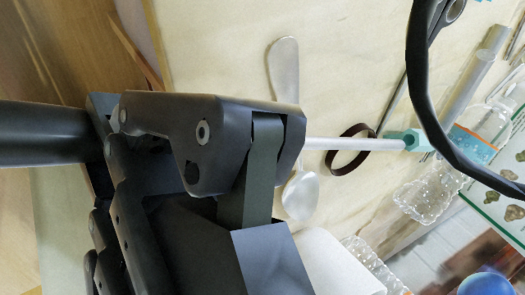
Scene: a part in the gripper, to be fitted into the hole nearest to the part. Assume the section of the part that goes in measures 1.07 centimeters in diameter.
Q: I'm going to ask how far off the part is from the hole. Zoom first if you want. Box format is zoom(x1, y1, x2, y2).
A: zoom(350, 100, 450, 200)
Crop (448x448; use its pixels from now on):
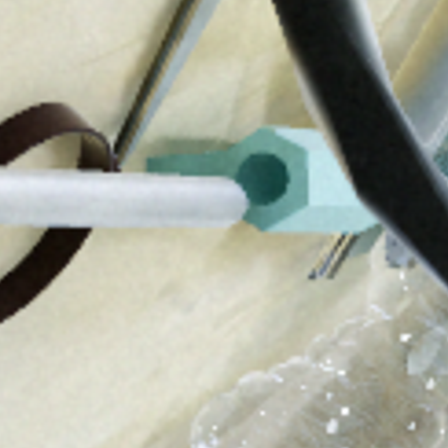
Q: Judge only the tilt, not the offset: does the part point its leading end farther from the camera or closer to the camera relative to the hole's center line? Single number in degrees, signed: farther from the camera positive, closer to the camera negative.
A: -1
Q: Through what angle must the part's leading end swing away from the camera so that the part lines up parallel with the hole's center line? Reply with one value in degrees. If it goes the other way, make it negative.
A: 1
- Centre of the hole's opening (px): (262, 178)
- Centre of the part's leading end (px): (228, 202)
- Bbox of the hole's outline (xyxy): [236, 151, 289, 205]
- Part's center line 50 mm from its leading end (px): (96, 199)
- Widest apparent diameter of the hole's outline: 54 px
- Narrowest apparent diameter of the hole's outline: 52 px
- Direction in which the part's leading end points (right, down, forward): [0.78, 0.01, 0.63]
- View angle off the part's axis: 28°
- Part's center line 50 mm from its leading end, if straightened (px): (99, 199)
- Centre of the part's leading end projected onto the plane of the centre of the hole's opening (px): (261, 203)
